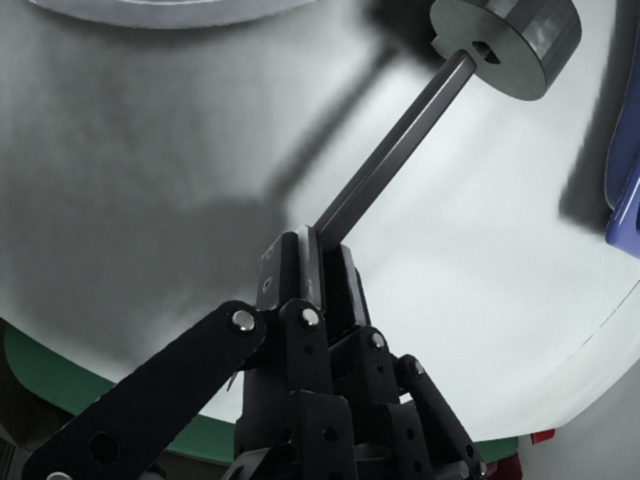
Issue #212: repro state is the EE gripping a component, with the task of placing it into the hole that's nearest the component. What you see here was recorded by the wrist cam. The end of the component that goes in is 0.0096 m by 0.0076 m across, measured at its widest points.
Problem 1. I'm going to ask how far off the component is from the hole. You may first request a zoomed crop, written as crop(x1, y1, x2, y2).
crop(400, 0, 530, 130)
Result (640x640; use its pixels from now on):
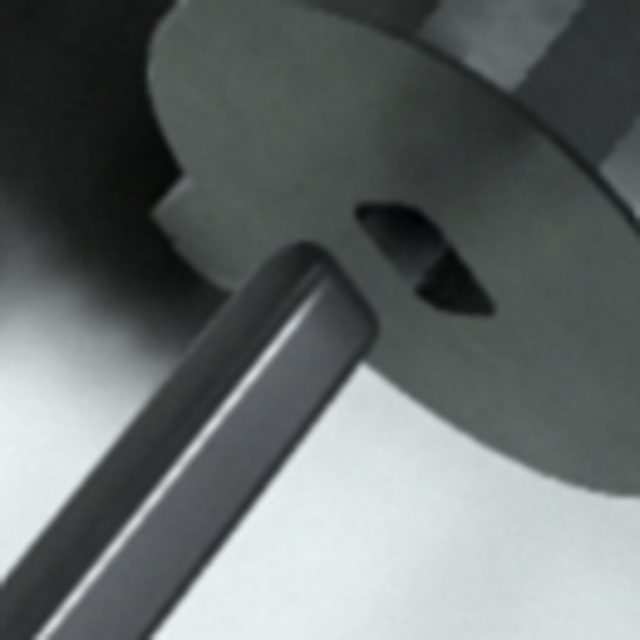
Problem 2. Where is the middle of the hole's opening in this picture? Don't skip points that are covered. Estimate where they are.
(424, 259)
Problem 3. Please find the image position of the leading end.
(340, 275)
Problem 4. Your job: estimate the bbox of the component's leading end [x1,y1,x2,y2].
[291, 231, 389, 318]
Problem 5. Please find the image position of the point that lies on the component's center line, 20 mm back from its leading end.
(188, 466)
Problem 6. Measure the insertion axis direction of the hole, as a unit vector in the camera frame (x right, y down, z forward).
[0.59, -0.72, -0.36]
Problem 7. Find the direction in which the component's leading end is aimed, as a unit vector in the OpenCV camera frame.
[0.58, -0.73, -0.36]
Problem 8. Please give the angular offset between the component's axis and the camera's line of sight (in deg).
65
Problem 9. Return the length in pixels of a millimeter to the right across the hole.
13.8
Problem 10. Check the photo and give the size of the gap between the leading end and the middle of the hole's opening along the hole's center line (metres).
0.006
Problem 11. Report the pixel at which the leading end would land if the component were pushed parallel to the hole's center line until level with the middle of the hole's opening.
(385, 220)
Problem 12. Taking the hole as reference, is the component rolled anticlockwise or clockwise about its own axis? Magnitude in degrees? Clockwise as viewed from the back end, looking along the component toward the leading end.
6 degrees clockwise
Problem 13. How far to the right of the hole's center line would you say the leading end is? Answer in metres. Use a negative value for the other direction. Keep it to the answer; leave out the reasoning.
-0.004
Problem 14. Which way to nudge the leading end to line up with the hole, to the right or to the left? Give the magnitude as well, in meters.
0.004 m right
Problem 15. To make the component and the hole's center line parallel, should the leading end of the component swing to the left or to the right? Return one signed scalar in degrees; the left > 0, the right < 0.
-1
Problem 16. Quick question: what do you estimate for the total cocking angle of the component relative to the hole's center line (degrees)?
1
